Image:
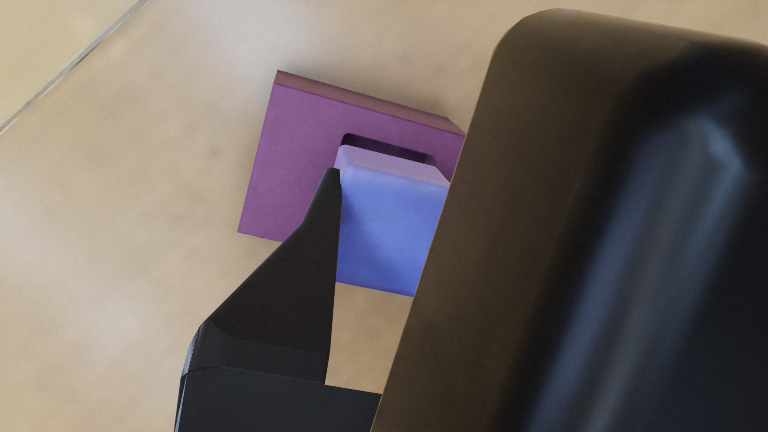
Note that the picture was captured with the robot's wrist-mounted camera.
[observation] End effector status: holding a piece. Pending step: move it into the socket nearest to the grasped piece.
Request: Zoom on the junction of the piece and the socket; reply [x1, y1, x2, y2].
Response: [240, 50, 530, 340]
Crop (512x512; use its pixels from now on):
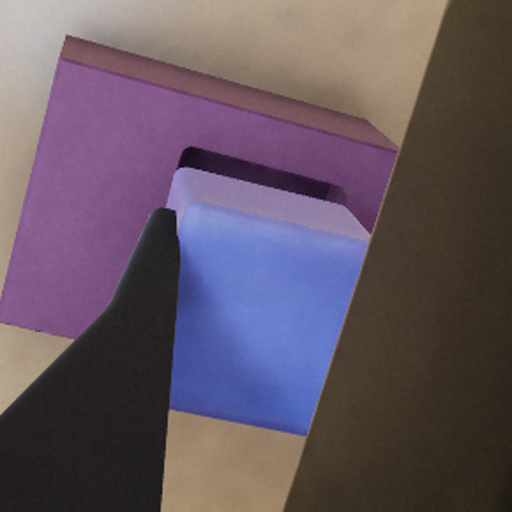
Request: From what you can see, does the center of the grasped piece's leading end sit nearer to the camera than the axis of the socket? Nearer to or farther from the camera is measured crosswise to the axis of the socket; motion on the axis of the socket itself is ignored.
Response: Yes
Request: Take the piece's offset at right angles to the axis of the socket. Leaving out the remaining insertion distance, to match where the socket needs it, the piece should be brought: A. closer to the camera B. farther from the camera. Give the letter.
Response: B
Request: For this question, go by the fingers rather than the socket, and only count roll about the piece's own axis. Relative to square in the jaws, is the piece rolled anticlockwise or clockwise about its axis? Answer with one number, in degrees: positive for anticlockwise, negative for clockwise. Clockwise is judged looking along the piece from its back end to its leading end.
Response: 0
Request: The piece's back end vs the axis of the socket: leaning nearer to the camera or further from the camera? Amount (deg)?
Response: Nearer, 1°
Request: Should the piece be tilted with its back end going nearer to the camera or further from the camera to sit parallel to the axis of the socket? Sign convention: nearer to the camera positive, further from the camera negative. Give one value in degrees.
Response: -1
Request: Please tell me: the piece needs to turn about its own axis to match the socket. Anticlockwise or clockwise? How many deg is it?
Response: Clockwise, 1°
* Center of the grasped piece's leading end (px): x=239, y=273
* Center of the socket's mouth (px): x=242, y=253
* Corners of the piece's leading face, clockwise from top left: x=176, y=162, x=349, y=205, x=297, y=376, x=130, y=341
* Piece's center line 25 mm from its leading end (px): x=259, y=325
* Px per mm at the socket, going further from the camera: 5.1
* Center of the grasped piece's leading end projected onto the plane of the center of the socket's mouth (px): x=223, y=227
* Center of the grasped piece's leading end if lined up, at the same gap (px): x=261, y=302
